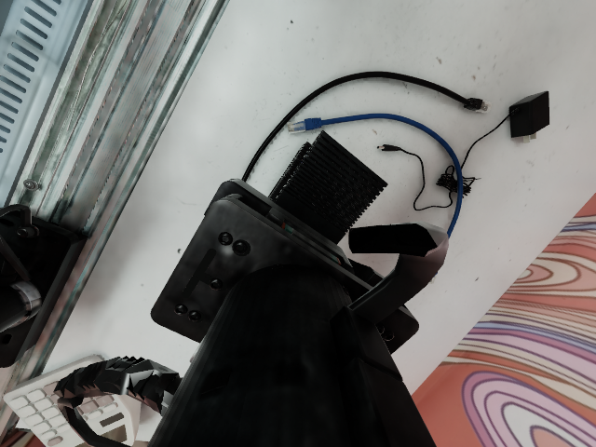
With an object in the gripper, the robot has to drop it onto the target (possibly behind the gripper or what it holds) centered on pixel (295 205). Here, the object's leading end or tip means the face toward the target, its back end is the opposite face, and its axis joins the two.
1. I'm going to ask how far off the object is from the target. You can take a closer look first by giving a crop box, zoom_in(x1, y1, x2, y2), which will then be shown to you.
zoom_in(190, 100, 420, 330)
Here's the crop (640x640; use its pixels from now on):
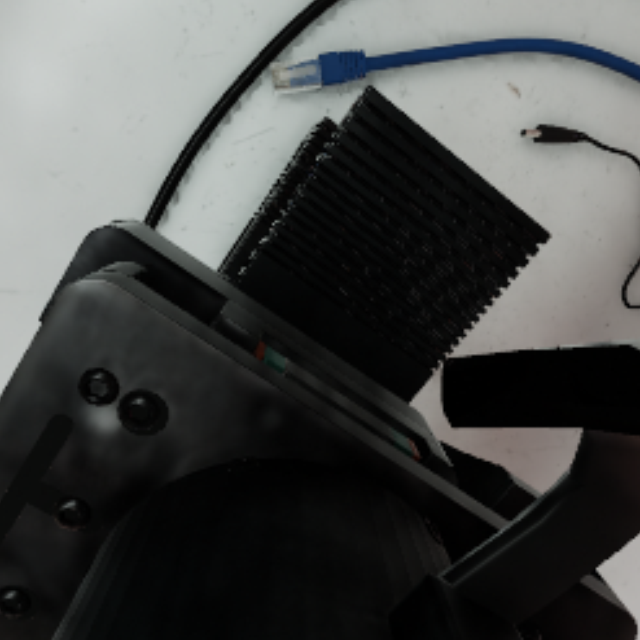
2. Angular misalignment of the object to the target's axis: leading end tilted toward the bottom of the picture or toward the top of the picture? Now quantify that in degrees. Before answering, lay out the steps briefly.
Leading end at (310,337)
10 mm back along its center line: (311,346)
If it were straight, that would be at (316,345)
The difference has a component of 0.8 px toward the bottom of the picture
At about 2.86 px/mm, that's 0.8 / 2.86 = 0.3 mm
Its back end leans asin(0.3 / 10) = 2° that way, so its leading end points toward the top of the picture
Answer: 2 degrees up
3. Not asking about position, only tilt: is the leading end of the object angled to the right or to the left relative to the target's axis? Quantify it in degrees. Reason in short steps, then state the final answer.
Leading end at (310,337)
10 mm back along its center line: (311,346)
If it were straight, that would be at (316,345)
The difference has a component of 4.8 px to the left
At about 2.92 px/mm, that's 4.8 / 2.92 = 1.6 mm
Its back end leans asin(1.6 / 10) = 9° that way, so its leading end points to the right
Answer: 9 degrees right
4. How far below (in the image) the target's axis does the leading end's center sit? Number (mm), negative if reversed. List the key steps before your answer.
Leading end at (310,337), target at (294,294)
Gap along the axis ≈ 55.3 mm
Pushed straight on, it lands at (285,306)
Its miss has a component of 11.0 px toward the bottom of the picture
Scale that way ≈ 2.14 px/mm
Offset = 11.0 / 2.14 = 5.1 mm
Answer: 5.1
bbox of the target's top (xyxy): [147, 113, 439, 448]
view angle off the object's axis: 17 degrees
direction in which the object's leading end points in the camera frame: [-0.02, -0.31, 0.95]
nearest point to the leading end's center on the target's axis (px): (322,322)
